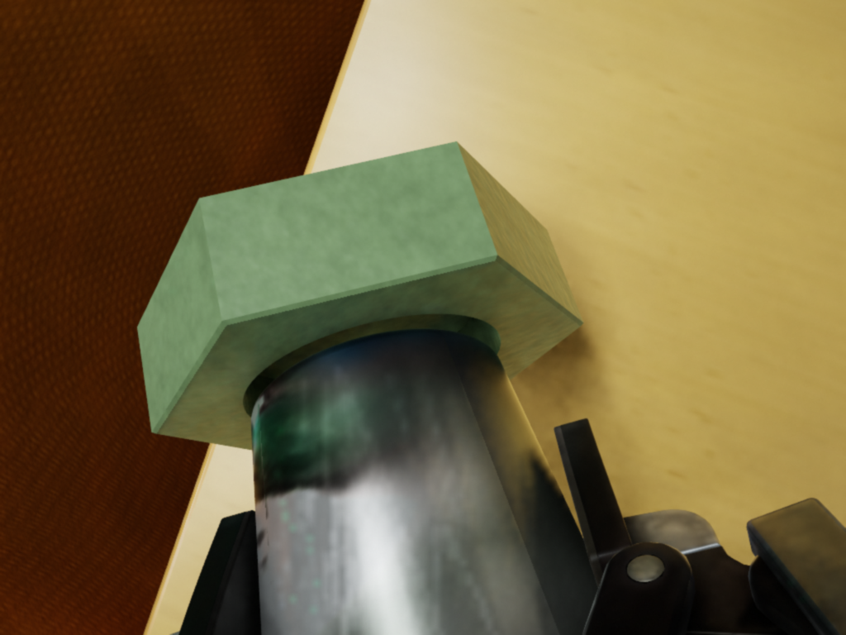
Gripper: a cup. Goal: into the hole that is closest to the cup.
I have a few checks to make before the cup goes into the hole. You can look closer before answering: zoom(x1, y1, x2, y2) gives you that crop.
zoom(100, 185, 550, 635)
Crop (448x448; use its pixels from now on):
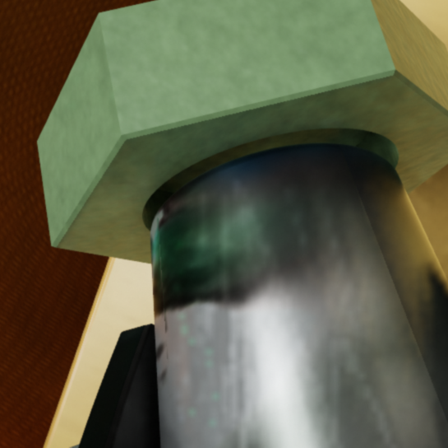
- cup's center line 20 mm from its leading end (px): [297, 292]
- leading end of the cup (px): [275, 204]
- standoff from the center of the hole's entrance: 3 mm

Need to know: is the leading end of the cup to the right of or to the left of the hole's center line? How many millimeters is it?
0 mm
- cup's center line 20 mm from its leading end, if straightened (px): [299, 294]
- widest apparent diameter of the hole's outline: 265 px
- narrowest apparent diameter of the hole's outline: 96 px
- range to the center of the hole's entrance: 17.4 cm
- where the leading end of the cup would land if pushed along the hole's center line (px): [272, 192]

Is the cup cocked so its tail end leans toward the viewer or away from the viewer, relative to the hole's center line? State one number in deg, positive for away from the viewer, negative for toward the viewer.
-4.8

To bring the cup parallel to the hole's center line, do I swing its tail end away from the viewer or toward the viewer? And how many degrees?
4.8° away
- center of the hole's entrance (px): [273, 192]

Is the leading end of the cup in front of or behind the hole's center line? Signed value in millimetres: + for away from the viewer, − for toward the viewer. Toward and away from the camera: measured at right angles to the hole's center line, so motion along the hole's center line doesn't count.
0
